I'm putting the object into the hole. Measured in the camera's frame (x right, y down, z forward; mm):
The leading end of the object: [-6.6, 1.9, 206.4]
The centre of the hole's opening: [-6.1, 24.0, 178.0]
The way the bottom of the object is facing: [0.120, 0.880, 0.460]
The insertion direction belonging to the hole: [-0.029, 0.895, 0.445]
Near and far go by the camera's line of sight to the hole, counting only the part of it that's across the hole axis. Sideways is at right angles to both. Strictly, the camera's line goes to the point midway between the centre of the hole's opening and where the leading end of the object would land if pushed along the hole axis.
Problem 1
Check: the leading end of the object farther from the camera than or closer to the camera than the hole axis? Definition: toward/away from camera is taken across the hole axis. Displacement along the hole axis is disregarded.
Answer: farther
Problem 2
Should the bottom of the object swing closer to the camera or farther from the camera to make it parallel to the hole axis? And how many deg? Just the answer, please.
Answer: closer, 1°
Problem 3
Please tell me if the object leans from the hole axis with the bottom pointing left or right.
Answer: right
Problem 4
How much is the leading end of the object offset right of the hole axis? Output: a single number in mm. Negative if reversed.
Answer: +0.1
